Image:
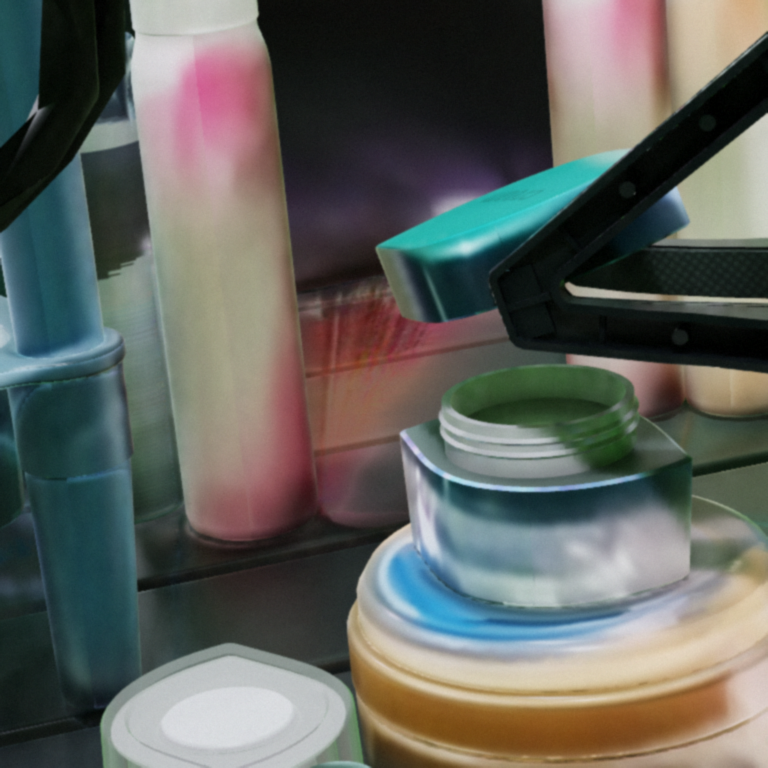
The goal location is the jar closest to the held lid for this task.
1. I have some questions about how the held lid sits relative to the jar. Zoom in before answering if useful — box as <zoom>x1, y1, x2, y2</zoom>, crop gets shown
<zoom>358, 120, 768, 530</zoom>
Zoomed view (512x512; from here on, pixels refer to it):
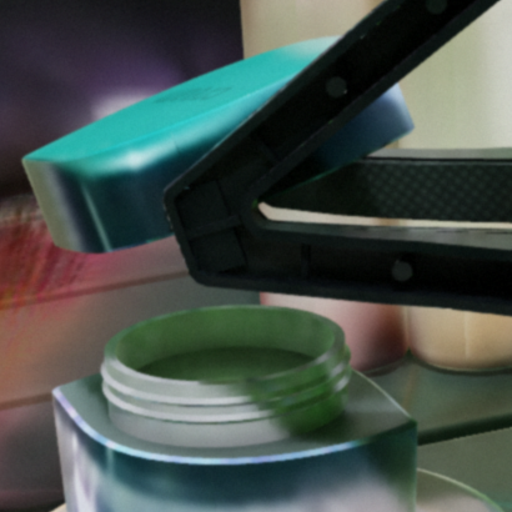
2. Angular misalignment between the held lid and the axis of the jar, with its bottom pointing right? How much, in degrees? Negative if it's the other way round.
18
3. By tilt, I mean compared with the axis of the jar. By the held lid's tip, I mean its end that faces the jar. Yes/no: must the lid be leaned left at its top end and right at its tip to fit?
no
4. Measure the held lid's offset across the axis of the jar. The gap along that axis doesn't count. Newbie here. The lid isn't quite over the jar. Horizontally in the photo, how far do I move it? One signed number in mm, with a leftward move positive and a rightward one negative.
+2.3 mm
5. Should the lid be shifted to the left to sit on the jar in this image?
Yes
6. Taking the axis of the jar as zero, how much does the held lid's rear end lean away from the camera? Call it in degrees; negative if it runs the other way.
9
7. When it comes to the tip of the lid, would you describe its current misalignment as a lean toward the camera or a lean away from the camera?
Toward
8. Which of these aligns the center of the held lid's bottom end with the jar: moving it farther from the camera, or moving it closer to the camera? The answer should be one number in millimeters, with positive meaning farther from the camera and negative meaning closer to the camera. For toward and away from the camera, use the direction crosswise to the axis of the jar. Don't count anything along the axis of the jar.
4.3
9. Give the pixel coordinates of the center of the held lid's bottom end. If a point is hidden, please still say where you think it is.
(229,191)
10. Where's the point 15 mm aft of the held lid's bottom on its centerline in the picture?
(190,94)
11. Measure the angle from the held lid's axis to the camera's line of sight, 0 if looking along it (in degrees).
83 degrees
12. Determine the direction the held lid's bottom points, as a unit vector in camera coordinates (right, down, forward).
[0.38, 0.91, 0.15]
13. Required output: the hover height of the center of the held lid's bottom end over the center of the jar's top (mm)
24.6 mm
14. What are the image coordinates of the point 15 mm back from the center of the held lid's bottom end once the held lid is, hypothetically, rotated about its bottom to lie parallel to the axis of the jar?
(223,89)
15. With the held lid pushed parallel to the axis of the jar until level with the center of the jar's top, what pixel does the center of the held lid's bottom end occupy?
(240,352)
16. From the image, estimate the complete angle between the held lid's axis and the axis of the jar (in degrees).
20 degrees
